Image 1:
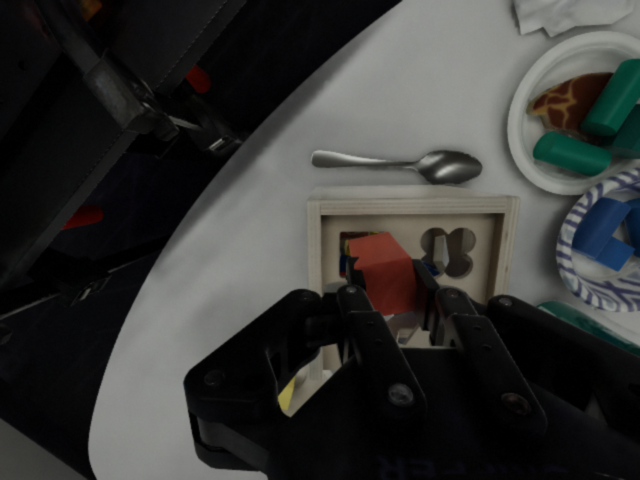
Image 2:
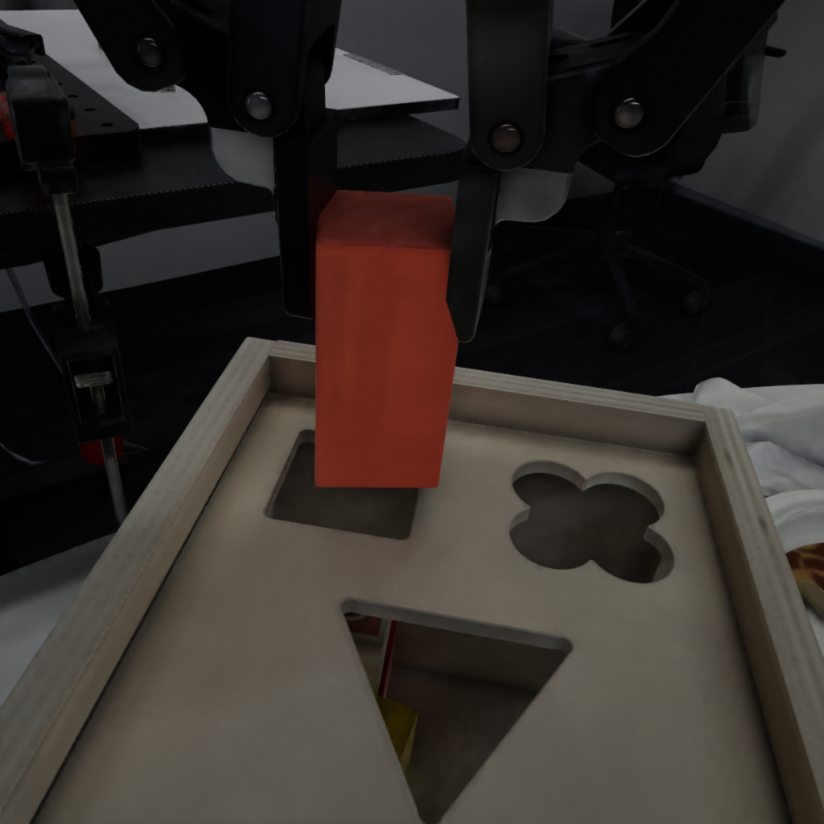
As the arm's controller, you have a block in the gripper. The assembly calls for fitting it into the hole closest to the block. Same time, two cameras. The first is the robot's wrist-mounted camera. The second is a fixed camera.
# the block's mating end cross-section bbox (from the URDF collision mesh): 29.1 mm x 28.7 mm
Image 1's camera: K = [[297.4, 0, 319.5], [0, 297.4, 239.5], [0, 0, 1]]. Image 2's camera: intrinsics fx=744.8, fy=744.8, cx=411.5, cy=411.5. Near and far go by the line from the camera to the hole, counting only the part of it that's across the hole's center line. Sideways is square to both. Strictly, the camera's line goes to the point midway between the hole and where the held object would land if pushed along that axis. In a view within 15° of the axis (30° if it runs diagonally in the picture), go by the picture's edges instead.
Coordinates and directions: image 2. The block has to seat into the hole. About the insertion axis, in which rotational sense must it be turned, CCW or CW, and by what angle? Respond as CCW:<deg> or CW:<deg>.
CW:13

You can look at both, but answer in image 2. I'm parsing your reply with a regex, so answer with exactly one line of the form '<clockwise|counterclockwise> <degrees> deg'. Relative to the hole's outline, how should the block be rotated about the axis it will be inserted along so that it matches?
clockwise 13 deg

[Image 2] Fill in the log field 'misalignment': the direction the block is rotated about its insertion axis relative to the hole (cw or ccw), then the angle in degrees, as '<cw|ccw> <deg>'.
ccw 13

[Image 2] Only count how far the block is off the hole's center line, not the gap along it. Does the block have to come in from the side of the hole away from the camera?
Yes

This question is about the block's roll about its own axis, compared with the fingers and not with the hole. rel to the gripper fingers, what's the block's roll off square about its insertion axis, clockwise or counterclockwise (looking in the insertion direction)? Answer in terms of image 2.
counterclockwise

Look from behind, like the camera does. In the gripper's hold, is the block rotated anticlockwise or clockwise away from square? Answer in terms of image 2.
It's rotated anticlockwise by 15 degrees.

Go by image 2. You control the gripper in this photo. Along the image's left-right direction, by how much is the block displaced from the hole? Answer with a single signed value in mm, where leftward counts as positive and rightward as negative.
-5.5 mm

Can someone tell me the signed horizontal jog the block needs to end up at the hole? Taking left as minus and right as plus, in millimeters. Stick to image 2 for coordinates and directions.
-5.5 mm
